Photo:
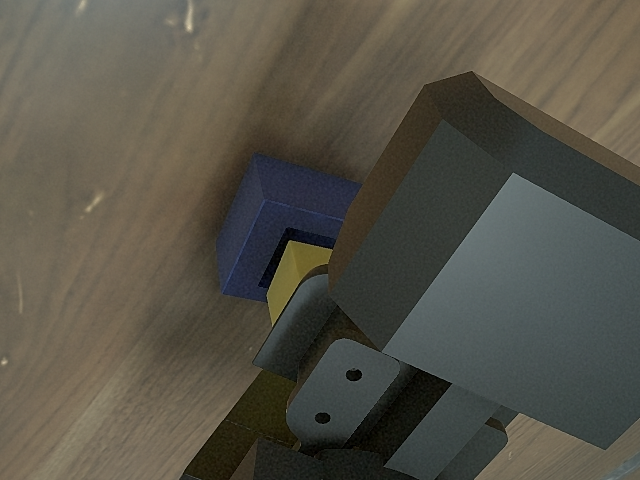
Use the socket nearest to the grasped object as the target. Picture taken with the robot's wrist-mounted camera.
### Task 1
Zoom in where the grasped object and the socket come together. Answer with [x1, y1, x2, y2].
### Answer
[220, 160, 390, 330]
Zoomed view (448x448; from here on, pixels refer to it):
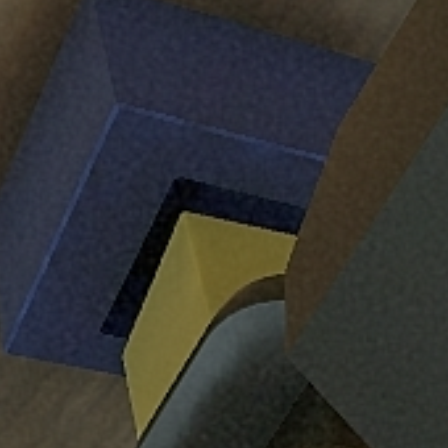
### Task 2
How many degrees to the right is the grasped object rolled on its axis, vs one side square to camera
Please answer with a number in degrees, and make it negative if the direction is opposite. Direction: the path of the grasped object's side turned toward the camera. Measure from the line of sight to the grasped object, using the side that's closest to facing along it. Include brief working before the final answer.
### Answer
Across its leading end, its midline runs from (150, 283) to (317, 317)
Square to the camera, that would run from (148, 327) to (322, 275)
So it's rolled about 34° to the right
So: 34
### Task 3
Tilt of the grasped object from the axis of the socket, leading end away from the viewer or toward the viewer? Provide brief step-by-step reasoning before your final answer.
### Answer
If it were straight, the grasped object would be seen about 42° from end-on
It's seen about 38° from end-on
Its tail end leans 42 - 38 = 4° toward the viewer, so its leading end points away from the viewer
So: Away
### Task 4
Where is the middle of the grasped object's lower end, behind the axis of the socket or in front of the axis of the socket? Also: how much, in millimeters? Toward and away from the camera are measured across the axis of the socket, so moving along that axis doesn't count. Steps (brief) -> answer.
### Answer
Leading end at (235, 301), socket at (230, 278)
Gap along the axis ≈ 4.7 mm
Pushed straight in, it lands at (229, 279)
Its miss has a component of 0.6 px away from the viewer
Scale that way ≈ 5.46 px/mm
Offset = 0.6 / 5.46 = 0.1 mm
So: Behind, 0.1 mm
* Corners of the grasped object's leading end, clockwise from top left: (181, 208), (352, 246), (285, 386), (120, 355)
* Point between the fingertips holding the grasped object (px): (284, 364)
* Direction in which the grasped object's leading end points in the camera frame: [-0.19, -0.55, 0.82]
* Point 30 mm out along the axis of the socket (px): (273, 434)
